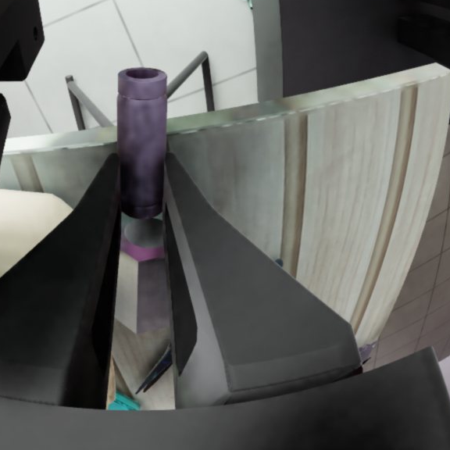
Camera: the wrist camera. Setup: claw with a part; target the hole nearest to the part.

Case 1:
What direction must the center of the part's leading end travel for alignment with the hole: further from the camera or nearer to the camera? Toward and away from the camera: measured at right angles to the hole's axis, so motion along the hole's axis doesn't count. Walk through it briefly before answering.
Leading end at (141, 207), hole at (148, 231)
Gap along the axis ≈ 6.1 mm
Pushed straight in, it lands at (141, 221)
Its miss has a component of 10.2 px further from the camera
Scale that way ≈ 2.06 px/mm
Offset = 10.2 / 2.06 = 5.0 mm
=> nearer

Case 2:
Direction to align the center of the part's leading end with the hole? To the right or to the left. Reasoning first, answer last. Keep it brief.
Leading end at (141, 207), hole at (148, 231)
Gap along the axis ≈ 6.1 mm
Pushed straight in, it lands at (141, 221)
Its miss has a component of 7.4 px to the left
Scale that way ≈ 3.19 px/mm
Offset = 7.4 / 3.19 = 2.3 mm
=> right

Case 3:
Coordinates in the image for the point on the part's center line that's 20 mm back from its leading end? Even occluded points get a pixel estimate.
(142, 152)
